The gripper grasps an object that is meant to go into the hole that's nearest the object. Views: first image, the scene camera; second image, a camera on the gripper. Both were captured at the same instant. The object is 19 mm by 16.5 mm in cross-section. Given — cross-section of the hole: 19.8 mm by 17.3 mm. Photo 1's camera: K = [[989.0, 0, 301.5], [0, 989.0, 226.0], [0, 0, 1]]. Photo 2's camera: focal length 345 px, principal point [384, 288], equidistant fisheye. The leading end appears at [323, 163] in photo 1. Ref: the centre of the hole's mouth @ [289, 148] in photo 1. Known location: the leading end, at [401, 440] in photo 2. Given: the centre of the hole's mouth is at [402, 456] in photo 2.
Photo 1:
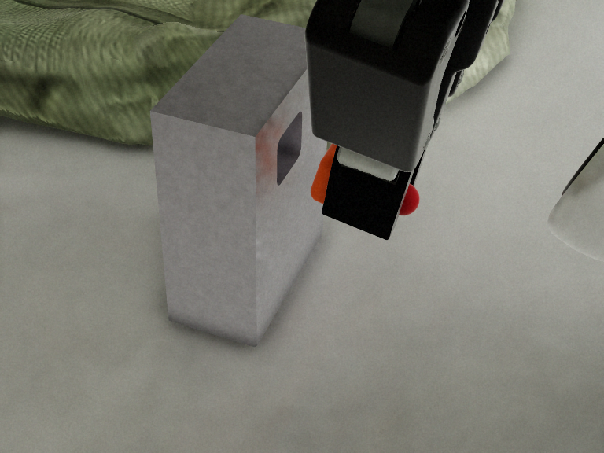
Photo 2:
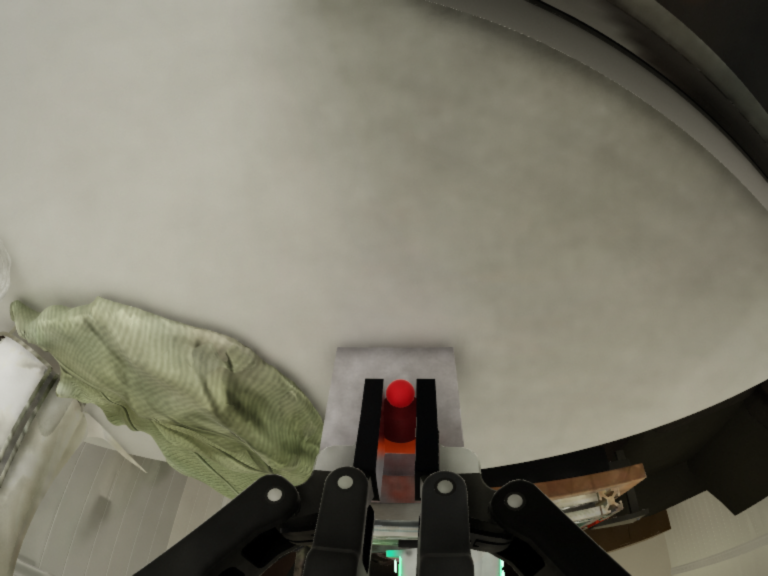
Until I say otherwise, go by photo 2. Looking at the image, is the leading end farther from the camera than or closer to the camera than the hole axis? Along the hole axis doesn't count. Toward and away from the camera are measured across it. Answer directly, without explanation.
farther
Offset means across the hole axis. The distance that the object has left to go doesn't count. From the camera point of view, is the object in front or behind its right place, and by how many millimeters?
Behind, 2.8 mm
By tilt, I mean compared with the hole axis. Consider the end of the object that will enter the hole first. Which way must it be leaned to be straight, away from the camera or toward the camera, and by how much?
Away from the camera, 13.5°
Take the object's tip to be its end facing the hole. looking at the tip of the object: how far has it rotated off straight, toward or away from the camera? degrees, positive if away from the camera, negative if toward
-13.5°
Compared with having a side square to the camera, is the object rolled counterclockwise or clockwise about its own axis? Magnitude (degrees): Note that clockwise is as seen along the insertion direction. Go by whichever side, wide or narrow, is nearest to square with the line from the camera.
3.1 degrees clockwise
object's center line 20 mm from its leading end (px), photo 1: [384, 191]
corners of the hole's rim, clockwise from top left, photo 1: [302, 106], [301, 153], [276, 189], [277, 141]
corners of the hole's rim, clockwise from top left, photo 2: [379, 438], [425, 438], [426, 475], [376, 475]
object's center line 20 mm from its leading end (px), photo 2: [400, 405]
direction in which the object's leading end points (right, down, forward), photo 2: [0.04, 0.90, 0.43]
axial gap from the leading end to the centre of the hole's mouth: 10.6 mm
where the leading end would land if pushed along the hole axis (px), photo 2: [401, 450]
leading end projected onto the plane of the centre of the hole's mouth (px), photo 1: [290, 154]
